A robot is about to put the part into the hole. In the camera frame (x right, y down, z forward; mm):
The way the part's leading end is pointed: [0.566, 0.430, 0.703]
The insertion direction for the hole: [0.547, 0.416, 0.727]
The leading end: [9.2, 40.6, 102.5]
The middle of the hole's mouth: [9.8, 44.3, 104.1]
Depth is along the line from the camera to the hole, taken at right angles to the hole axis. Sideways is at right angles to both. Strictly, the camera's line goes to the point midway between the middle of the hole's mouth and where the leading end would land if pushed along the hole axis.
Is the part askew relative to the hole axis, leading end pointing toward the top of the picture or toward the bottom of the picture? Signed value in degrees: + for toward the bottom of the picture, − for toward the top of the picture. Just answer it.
1.0

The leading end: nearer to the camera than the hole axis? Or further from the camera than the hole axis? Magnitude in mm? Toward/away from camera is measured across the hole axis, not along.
1 mm nearer

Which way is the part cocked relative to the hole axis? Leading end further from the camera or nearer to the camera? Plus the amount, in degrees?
1.7 degrees nearer

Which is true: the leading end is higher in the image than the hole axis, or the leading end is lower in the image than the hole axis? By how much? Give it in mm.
3 mm higher
